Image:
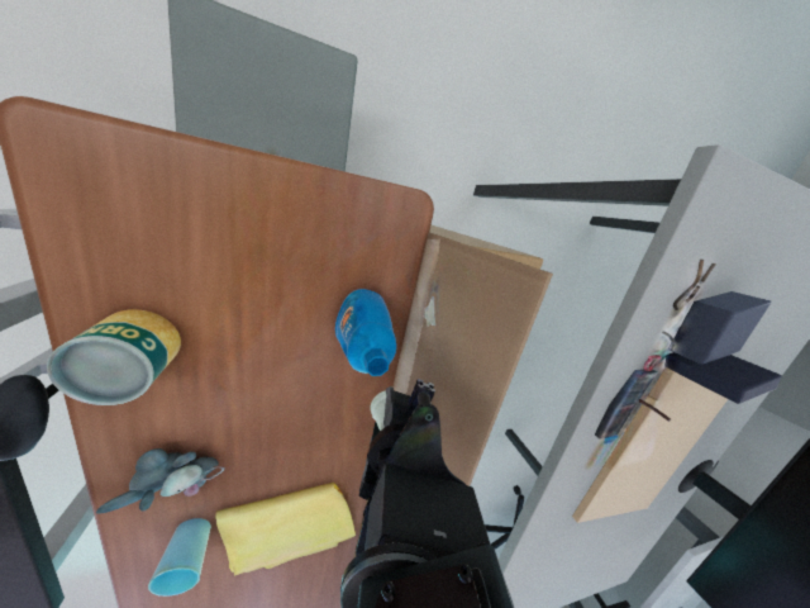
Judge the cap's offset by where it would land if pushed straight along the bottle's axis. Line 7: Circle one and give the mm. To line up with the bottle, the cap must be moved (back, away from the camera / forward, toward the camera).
Forward, toward the camera, 13.4 mm
